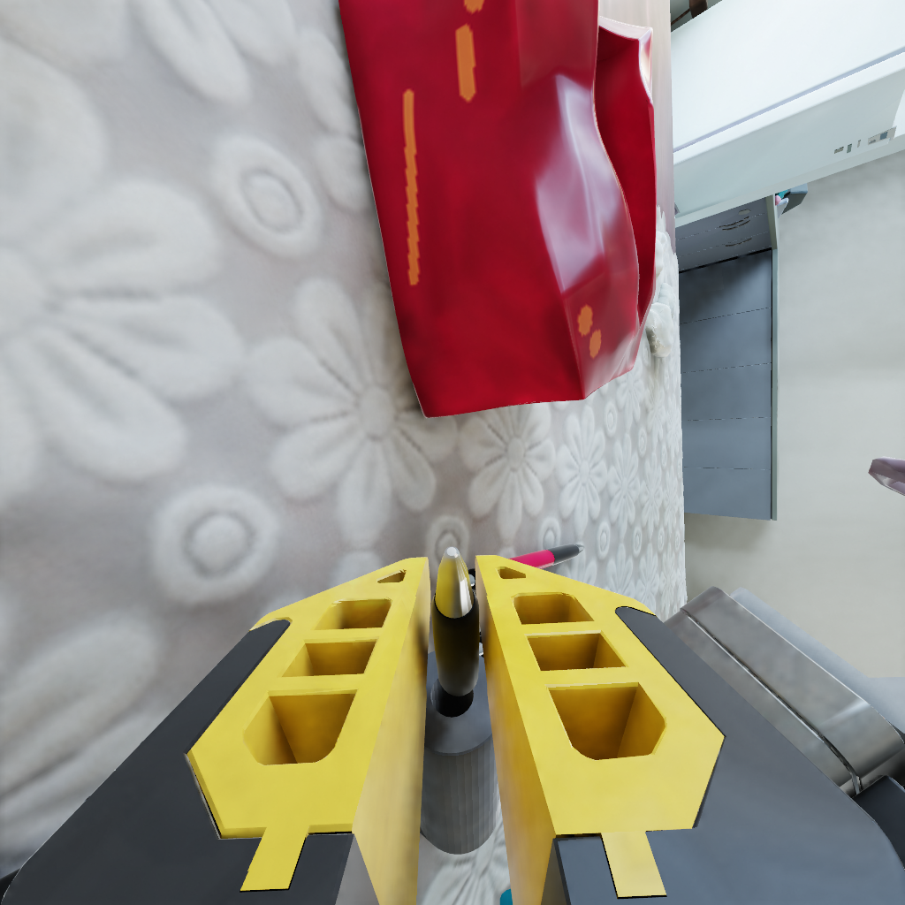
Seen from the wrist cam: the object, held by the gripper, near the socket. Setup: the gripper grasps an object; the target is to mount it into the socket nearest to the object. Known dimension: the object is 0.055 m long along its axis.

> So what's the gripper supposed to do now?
Swing the object's tail end 15.6° away from the viewer, pivoting on its leading end. Move the object 2 mm to the left. Then push it straight in.
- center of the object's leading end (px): (457, 672)
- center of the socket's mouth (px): (451, 694)
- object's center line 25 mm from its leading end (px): (455, 631)
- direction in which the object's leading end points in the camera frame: [0.03, 0.73, 0.68]
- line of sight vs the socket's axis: 31.3°
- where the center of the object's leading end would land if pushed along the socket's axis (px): (458, 694)
